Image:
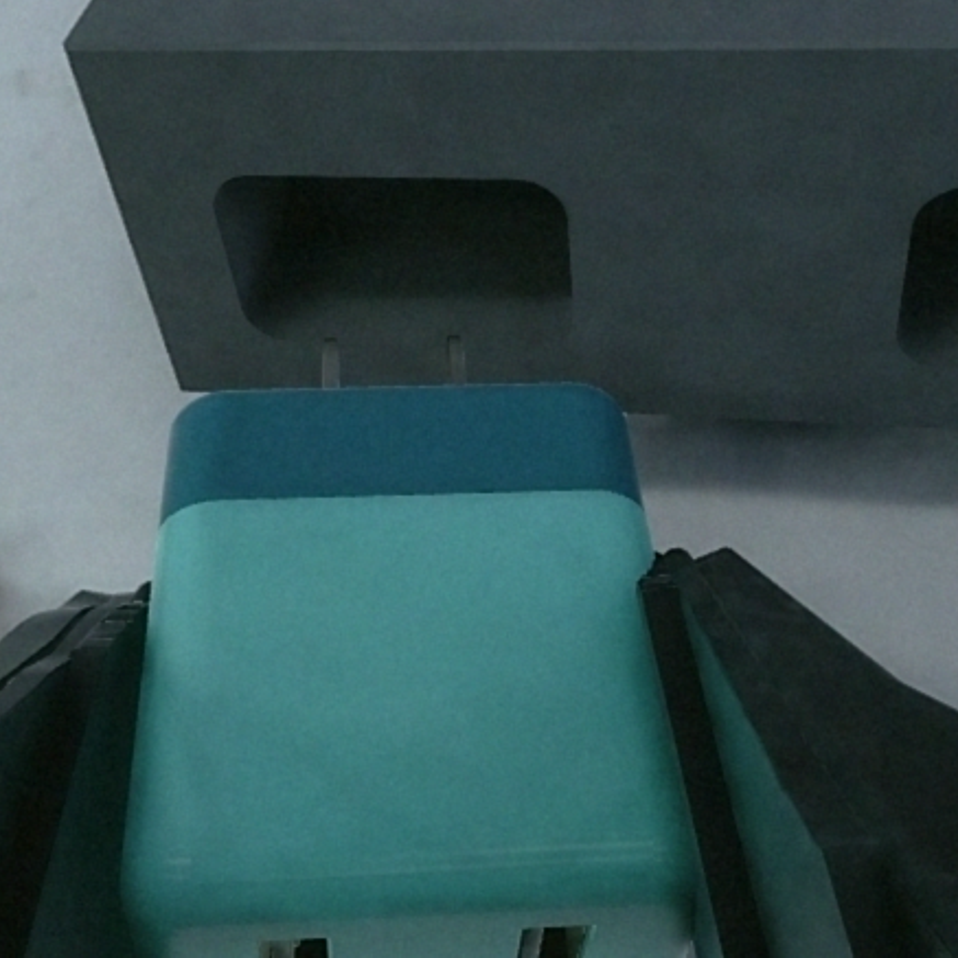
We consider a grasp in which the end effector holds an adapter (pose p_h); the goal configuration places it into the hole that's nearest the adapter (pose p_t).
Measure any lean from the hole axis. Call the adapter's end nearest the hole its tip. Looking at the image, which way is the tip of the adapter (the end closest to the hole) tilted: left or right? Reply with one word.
left

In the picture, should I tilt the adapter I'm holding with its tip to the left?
No

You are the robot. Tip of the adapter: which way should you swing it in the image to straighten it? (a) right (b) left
a

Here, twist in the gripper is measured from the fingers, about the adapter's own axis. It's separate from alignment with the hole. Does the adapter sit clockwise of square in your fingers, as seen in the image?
Yes

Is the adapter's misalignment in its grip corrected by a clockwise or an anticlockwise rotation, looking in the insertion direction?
Anticlockwise

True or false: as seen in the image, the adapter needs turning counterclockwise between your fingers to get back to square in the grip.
True

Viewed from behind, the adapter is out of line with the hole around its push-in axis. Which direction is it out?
Clockwise

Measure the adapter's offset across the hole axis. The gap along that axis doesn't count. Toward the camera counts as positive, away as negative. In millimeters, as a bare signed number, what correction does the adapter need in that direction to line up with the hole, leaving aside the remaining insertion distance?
-9.7

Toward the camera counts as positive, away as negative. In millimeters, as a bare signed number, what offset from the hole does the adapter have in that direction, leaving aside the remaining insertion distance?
9.7

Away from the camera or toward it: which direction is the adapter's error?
Toward the camera.

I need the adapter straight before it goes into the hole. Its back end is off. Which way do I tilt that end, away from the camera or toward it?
Away from the camera.

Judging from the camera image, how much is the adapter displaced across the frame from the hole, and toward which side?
2.0 mm toward the right

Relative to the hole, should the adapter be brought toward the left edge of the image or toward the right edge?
It should be brought toward the left edge.
